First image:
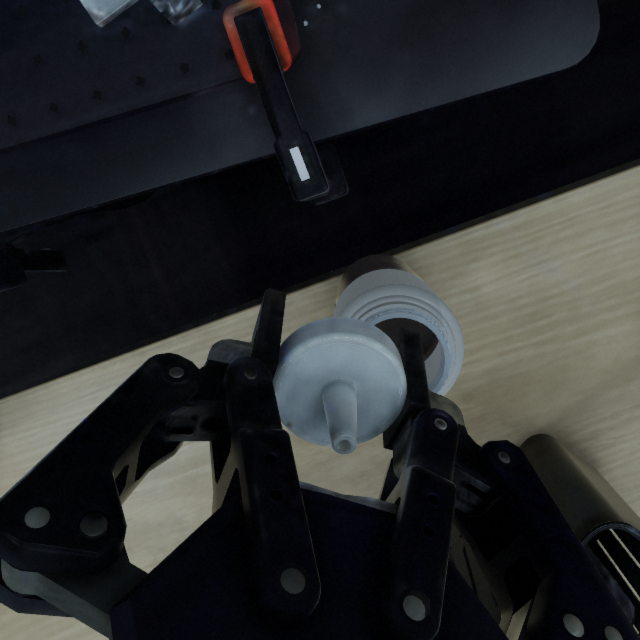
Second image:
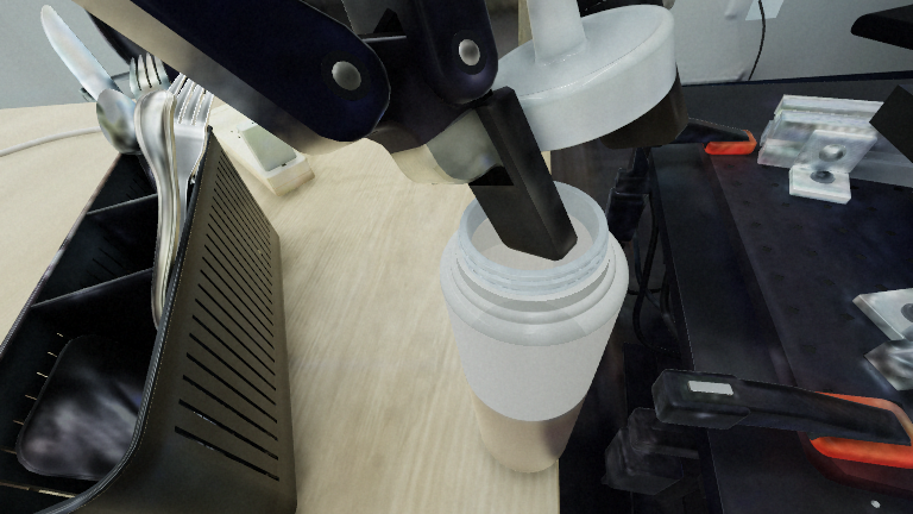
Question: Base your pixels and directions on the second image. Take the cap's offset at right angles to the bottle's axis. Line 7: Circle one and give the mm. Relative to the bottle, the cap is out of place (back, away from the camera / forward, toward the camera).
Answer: Back, away from the camera, 19.2 mm

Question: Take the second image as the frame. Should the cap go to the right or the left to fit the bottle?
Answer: It should go to the left.

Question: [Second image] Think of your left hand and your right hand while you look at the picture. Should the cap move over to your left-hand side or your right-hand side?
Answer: It should move over to the left-hand side.

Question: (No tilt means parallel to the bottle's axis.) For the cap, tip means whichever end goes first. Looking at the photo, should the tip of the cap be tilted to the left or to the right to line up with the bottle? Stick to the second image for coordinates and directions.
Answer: To the left.
